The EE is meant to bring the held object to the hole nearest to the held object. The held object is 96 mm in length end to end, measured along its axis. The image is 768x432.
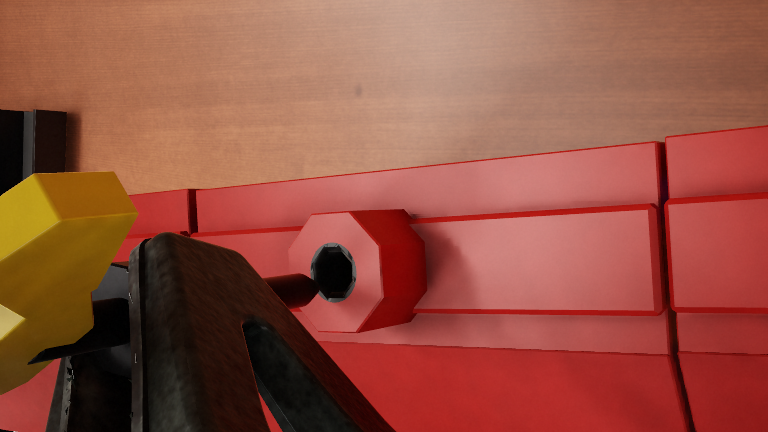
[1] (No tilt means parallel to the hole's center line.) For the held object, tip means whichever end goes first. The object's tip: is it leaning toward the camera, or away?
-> away
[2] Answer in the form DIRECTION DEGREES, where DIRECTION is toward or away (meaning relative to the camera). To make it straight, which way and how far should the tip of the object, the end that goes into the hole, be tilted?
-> toward 14.1
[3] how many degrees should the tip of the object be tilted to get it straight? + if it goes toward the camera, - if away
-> +14.1°
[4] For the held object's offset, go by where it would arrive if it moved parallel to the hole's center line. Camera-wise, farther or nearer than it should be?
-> Farther
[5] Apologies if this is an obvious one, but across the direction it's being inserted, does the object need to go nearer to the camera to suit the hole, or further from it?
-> nearer
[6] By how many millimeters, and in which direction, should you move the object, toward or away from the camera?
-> 3.2 mm toward the camera
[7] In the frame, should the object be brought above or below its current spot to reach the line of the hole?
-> Above
